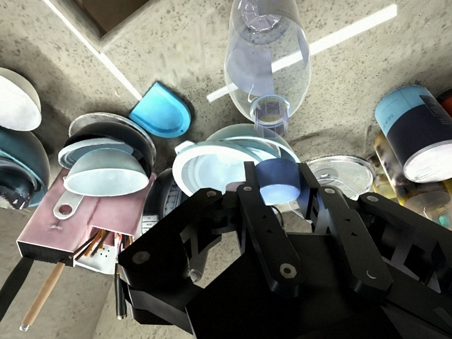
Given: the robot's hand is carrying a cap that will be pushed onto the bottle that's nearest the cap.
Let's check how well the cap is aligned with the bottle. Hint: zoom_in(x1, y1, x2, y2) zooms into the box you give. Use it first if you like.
zoom_in(230, 120, 350, 240)
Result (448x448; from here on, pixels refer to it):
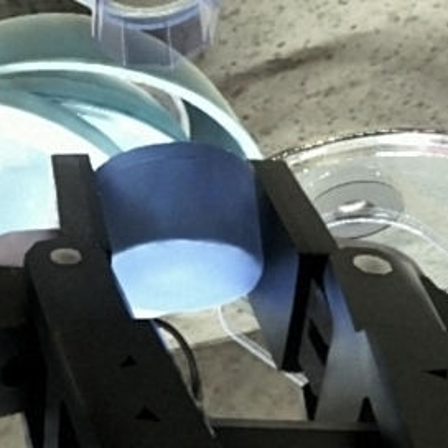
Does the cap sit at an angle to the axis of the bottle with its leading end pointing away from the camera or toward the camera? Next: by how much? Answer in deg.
Toward, 9 degrees
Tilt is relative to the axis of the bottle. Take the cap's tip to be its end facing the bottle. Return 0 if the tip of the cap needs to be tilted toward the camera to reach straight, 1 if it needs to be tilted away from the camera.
1
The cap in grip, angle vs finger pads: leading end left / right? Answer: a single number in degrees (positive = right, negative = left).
1
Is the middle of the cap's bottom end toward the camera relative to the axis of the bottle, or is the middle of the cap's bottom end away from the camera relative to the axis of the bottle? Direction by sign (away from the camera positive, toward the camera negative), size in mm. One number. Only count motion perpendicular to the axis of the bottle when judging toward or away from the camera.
13.4
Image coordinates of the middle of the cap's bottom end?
(168, 187)
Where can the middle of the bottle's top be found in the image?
(154, 25)
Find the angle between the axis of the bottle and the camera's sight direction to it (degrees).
40 degrees
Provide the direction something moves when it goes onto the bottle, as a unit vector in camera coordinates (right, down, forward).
[0.07, -0.76, 0.64]
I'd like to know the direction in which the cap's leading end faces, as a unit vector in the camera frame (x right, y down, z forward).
[0.04, -0.85, 0.53]
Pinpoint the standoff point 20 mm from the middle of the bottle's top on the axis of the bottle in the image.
(160, 98)
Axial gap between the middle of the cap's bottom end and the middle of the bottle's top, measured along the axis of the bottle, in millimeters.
29.4 mm
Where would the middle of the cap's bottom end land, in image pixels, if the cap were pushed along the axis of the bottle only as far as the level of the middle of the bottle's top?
(159, 76)
